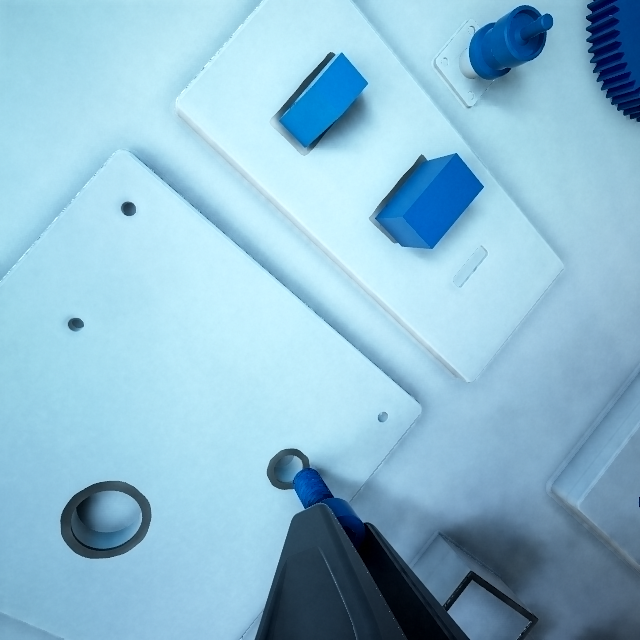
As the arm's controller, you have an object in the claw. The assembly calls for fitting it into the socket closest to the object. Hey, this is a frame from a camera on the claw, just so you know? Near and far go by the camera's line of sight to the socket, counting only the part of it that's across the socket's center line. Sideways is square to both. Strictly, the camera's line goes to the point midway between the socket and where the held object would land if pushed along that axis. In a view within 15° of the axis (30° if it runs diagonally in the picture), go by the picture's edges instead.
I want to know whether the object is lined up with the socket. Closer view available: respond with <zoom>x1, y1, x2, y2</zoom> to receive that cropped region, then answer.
<zoom>230, 420, 340, 530</zoom>
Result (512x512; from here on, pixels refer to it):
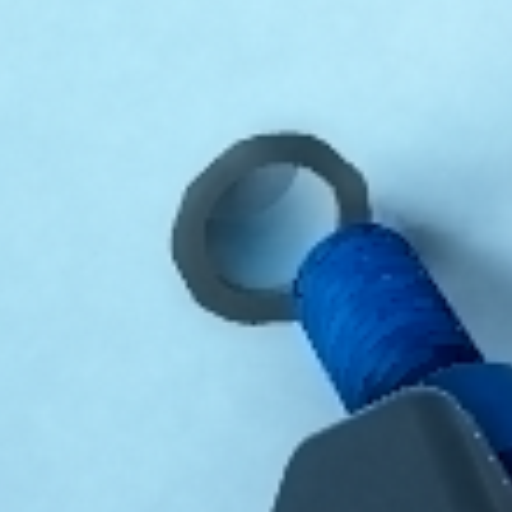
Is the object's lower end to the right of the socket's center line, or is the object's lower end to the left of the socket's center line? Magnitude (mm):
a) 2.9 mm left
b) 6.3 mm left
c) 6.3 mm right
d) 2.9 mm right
d
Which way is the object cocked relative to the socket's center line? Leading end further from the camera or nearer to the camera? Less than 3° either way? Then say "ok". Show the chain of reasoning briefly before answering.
If it were straight, the object would be seen about 33° from end-on
It's seen about 33° from end-on
Its rear end leans 33 - 33 = 0°
Answer: ok
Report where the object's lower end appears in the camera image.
[353, 280]
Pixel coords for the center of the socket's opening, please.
[272, 230]
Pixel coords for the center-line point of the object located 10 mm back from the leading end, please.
[404, 367]
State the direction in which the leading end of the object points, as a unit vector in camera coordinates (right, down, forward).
[-0.32, -0.17, 0.93]
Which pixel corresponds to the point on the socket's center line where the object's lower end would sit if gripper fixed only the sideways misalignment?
[291, 268]
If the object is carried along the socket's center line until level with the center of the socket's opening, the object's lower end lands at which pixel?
[332, 241]
